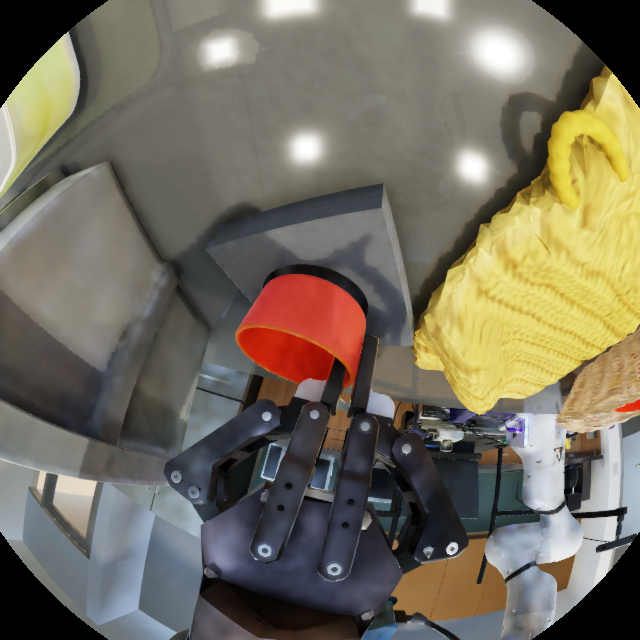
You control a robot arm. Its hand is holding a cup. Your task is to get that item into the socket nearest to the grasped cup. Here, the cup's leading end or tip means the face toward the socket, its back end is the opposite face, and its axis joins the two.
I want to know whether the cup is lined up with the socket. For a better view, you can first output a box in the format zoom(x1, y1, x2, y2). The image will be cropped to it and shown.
zoom(230, 180, 470, 420)
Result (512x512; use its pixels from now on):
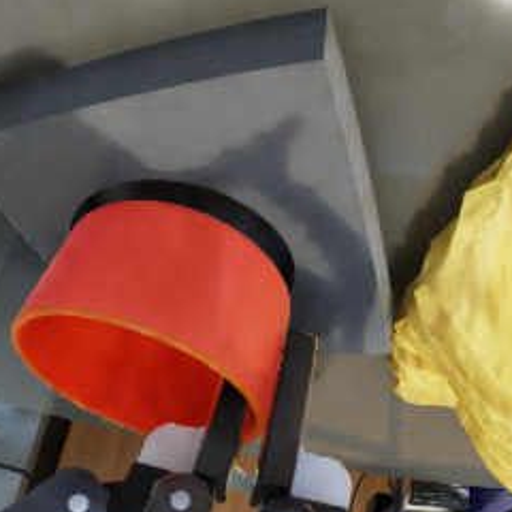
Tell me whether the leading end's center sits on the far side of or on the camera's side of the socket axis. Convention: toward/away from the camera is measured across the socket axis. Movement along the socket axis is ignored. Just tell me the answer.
Camera's side
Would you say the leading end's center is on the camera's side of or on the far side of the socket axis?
Camera's side
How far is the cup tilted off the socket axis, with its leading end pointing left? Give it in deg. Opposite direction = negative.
-6
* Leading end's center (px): (178, 278)
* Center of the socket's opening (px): (178, 262)
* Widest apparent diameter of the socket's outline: 230 px
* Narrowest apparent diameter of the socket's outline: 135 px
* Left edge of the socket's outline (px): (67, 231)
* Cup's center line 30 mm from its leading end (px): (136, 379)
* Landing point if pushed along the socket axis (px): (187, 248)
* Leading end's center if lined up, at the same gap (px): (170, 292)
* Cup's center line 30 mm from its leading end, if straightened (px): (149, 384)
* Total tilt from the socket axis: 6°
